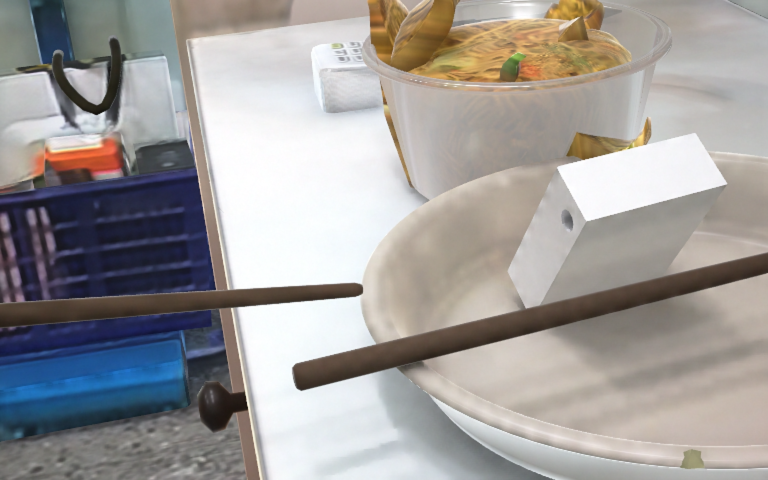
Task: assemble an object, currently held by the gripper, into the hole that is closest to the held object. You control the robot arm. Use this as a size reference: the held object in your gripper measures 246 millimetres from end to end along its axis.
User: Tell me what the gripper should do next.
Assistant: Swing the object's rear end 10° down in the image and 6° farther from the camera, pivoting on its leading end. Move the object 3.9 mm up in the image and 2.7 mm closer to the camera. Then guide it straight in.
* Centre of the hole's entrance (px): (567, 220)
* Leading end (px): (361, 289)
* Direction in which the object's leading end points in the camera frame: [0.91, -0.05, 0.41]
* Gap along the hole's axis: 67.1 mm
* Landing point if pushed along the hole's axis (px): (566, 234)
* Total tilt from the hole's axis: 12°
